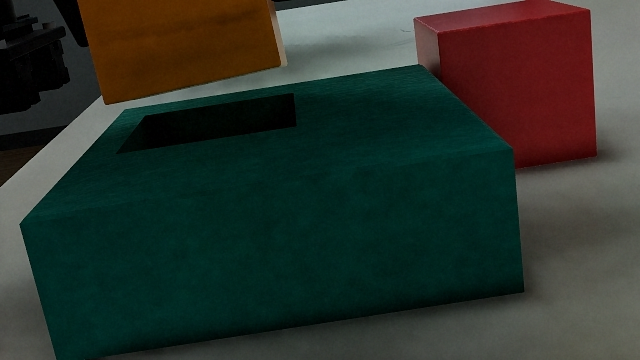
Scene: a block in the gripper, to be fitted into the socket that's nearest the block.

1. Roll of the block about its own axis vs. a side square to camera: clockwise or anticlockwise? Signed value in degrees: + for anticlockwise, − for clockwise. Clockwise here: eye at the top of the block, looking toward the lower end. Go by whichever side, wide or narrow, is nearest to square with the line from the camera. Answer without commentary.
-8
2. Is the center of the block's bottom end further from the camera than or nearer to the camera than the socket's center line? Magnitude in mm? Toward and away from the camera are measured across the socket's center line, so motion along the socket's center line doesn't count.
Nearer, 0.3 mm
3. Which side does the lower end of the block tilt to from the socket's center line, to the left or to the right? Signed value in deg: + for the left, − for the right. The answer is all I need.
-3
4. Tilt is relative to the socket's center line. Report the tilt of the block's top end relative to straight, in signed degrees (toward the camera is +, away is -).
-9°
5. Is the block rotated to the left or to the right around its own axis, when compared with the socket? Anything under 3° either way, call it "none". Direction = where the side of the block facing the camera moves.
none
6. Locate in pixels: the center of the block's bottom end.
(205, 84)
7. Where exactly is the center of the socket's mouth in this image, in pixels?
(213, 120)
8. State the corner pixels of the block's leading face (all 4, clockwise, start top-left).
(103, 106), (281, 65), (288, 65), (143, 98)
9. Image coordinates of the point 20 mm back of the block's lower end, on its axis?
(185, 2)
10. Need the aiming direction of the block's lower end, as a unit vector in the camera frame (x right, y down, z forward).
[0.22, 0.97, 0.14]
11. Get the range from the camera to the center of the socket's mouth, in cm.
20.1 cm
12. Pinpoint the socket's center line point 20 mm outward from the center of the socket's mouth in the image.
(198, 39)
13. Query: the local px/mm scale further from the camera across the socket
0.8
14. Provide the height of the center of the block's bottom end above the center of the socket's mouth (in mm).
9.3 mm
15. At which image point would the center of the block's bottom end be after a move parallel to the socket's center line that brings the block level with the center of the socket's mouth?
(212, 120)
